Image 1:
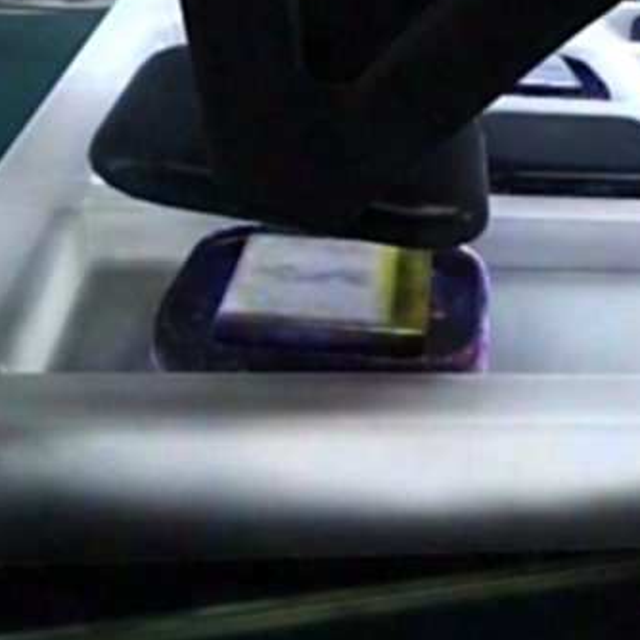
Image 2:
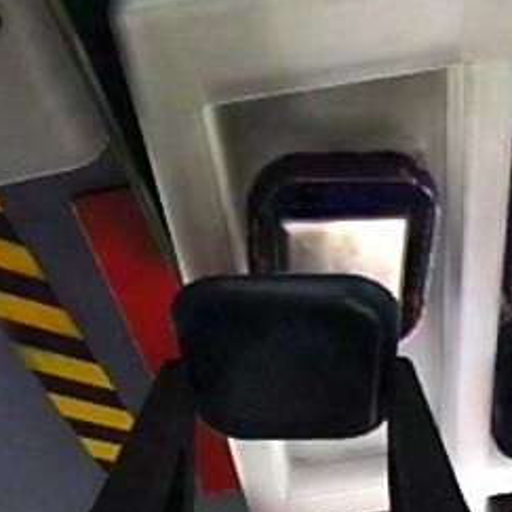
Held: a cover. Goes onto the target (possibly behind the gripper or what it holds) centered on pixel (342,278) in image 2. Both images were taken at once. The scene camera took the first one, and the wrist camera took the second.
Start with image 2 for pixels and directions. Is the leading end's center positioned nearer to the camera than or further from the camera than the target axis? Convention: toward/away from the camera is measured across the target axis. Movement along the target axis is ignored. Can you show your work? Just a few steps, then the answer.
Image 2: leading end at [289, 362], target at [342, 278]
Image 1: leading end at [306, 144], target at [331, 276]
Let g be the gap along the axis, d the offset away from image 2's camera, and s the offset to the right in image 2
s ≈ -12.6 mm
In image 2 it looks 12.9 mm out along the axis: 0.63 g + 0.78 d + 0.05 s = 12.9
In image 1 it looks 16.4 mm out along the axis: 0.87 g + 0.01 d + 0.5 s = 16.4
Solving: g = 26.1 mm, d = -3.8 mm
=> Nearer

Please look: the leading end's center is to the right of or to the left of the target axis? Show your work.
Leading end at [289, 362], target at [342, 278]
Gap along the axis ≈ 26.1 mm
Pushed straight on, it lands at [279, 273]
Its miss has a component of 61.3 px to the left
Scale that way ≈ 4.87 px/mm
Offset = 61.3 / 4.87 = 12.6 mm
=> Left

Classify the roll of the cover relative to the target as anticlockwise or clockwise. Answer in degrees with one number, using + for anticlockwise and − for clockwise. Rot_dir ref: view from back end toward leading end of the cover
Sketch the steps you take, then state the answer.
Across its leading end, its midline runs from [182, 364] to [396, 361]
Matched to the target, that would run from [182, 362] to [396, 363]
So it's rolled about 2° anticlockwise
=> +2

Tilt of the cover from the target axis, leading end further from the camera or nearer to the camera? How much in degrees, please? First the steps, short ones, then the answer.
If it were straight, the cover would be seen about 44° from end-on
It's seen about 52° from end-on
Its back end leans 52 - 44 = 8° further from the camera, so its leading end points nearer to the camera
=> 8 degrees nearer
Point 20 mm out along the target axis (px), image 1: [335, 152]
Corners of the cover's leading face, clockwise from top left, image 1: [154, 46], [481, 113], [492, 265], [60, 189]
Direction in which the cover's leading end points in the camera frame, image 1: [-0.25, 0.83, 0.50]
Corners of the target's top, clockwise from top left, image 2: [274, 222], [412, 214], [401, 327], [280, 335]
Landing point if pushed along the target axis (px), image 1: [303, 322]

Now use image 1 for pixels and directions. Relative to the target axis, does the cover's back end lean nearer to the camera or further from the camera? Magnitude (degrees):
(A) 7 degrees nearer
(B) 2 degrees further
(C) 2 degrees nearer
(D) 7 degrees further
A

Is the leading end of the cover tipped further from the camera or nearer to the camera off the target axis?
Further
